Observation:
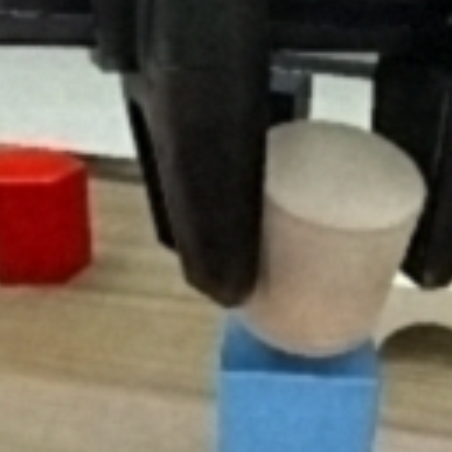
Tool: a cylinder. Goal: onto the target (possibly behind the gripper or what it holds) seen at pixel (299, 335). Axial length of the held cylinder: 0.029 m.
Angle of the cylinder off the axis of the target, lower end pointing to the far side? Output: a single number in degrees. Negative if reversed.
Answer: +17

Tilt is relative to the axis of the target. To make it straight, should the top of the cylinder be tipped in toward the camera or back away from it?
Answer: It should be tipped 17 degrees back away from the camera.

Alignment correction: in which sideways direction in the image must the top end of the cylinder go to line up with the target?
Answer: Left
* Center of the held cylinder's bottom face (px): [304, 300]
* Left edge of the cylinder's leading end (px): [228, 286]
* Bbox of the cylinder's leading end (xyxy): [228, 248, 379, 358]
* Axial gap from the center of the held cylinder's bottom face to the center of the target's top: 8 mm
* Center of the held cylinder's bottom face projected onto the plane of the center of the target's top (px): [301, 335]
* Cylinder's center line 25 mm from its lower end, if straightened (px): [316, 168]
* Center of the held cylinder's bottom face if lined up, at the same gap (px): [303, 300]
